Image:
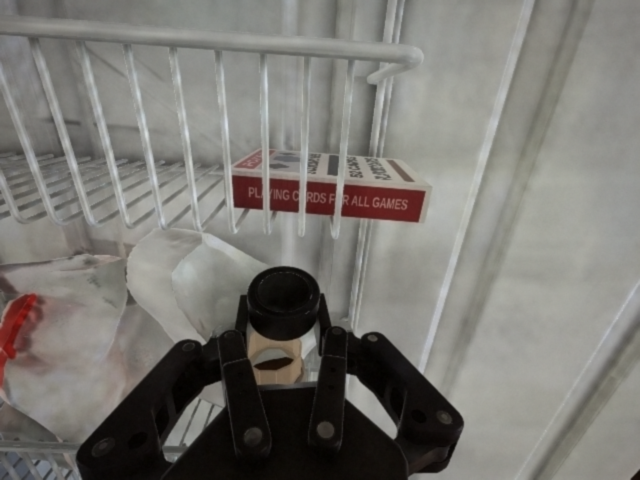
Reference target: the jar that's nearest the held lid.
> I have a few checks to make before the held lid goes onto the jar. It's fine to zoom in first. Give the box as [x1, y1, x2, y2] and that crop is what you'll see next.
[200, 240, 370, 410]
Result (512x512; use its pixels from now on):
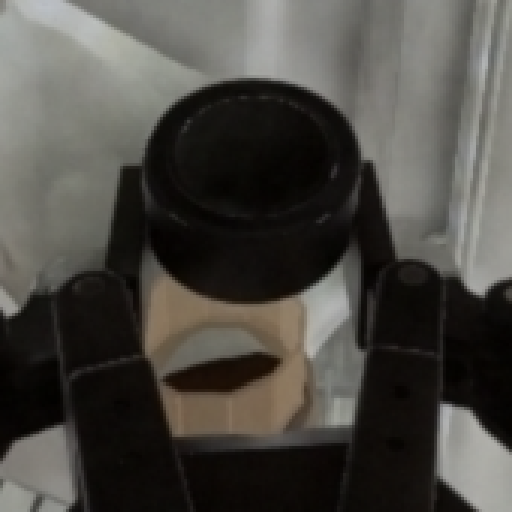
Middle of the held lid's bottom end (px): (251, 215)
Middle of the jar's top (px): (216, 323)
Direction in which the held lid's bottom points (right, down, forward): [-0.09, 0.80, 0.59]
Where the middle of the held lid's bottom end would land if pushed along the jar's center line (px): (251, 273)
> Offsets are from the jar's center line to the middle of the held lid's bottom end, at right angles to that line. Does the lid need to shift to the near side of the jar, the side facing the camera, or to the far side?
near
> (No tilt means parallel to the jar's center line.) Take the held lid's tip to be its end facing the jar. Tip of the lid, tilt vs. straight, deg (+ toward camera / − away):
-12°
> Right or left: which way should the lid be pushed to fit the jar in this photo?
It should be pushed to the left.
